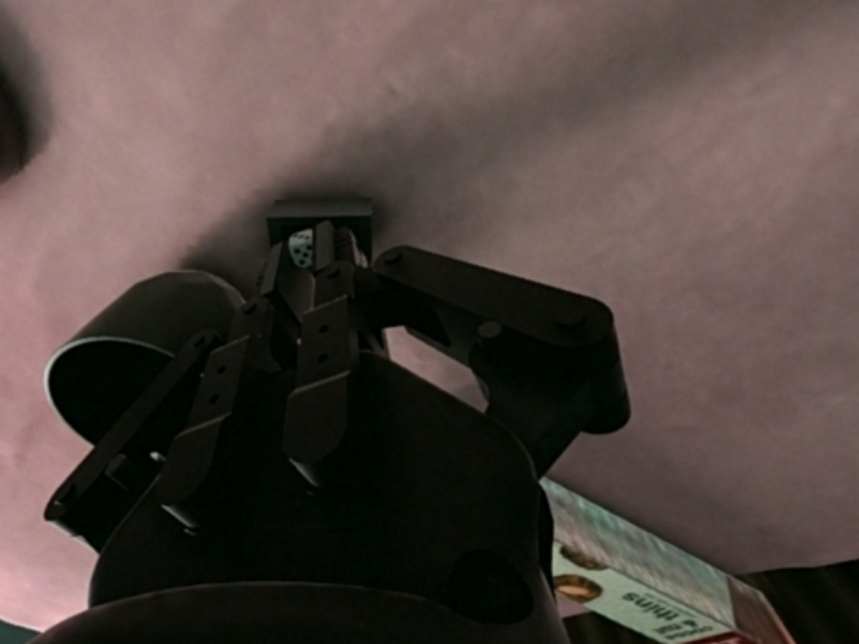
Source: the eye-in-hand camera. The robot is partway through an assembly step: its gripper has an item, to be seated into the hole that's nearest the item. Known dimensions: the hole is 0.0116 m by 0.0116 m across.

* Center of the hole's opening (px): [298, 240]
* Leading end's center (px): [306, 241]
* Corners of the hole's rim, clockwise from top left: [282, 227], [310, 227], [313, 252], [286, 252]
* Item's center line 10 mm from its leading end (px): [305, 254]
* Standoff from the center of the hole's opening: 3.9 mm
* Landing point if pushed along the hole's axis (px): [307, 237]
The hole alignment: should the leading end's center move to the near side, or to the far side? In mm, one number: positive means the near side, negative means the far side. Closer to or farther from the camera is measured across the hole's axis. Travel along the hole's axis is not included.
-2.8
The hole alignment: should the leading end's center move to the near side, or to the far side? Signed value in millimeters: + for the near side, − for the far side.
-2.8
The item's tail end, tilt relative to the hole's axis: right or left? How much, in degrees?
6° right
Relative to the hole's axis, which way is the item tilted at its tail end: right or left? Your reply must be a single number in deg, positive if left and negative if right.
-6
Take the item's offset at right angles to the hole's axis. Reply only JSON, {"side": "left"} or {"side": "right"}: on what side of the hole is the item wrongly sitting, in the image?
{"side": "right"}
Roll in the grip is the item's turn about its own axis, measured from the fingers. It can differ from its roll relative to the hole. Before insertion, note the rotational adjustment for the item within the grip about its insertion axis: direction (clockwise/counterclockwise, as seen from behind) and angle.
Counterclockwise, 8°
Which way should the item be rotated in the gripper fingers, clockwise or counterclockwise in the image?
Counterclockwise
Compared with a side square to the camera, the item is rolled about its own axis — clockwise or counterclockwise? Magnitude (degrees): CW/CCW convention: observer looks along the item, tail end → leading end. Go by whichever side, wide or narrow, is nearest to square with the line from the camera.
23° counterclockwise
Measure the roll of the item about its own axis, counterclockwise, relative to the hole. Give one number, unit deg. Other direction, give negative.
15
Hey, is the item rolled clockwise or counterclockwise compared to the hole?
Counterclockwise
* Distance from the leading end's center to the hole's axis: 4.4 mm
